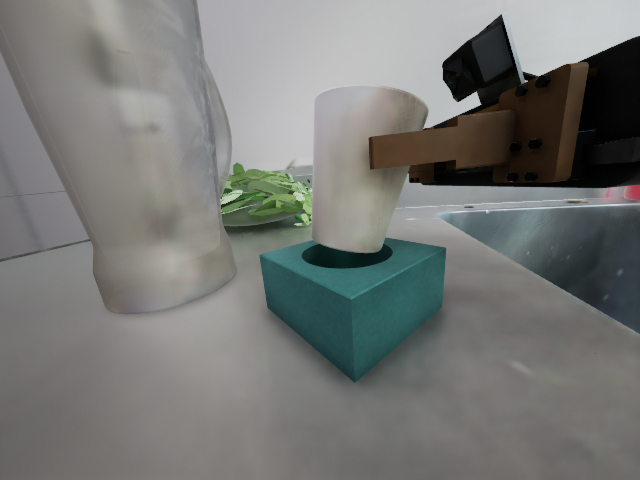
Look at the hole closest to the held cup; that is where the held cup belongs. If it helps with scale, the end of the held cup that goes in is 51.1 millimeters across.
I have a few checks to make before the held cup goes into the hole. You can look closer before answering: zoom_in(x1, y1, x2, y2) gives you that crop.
zoom_in(230, 50, 460, 280)
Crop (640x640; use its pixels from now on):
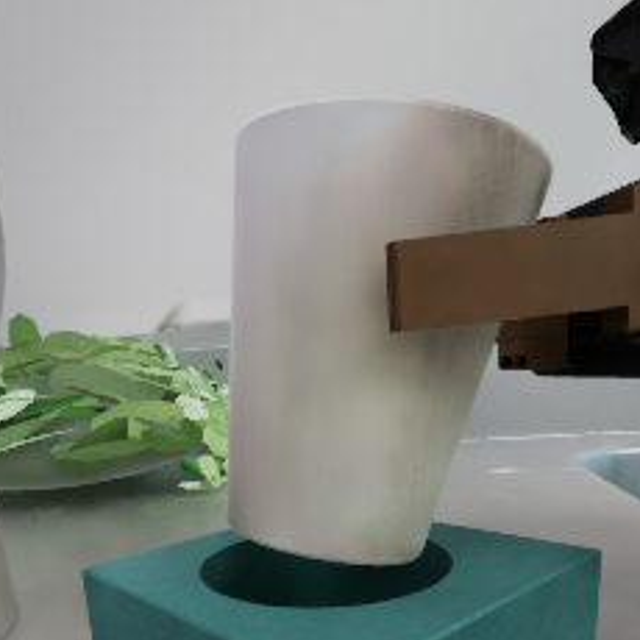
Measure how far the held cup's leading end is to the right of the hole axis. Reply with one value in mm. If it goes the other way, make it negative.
0.0
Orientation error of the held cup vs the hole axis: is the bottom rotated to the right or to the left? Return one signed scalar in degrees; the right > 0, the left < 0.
-12.5
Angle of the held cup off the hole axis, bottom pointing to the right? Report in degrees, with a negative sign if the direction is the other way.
-12.5
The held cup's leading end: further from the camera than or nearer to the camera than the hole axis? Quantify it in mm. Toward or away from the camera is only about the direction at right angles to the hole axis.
0.0 mm
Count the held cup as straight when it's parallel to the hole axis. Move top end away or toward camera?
toward
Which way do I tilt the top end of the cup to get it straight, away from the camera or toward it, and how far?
Toward the camera, 2.5 degrees
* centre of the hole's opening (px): (323, 560)
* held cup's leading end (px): (321, 535)
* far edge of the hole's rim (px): (321, 528)
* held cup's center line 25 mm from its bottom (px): (341, 424)
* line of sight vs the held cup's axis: 77.0°
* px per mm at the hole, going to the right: 4.4
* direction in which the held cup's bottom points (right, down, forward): [-0.14, 0.96, 0.23]
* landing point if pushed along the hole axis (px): (323, 560)
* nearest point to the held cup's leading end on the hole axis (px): (321, 535)
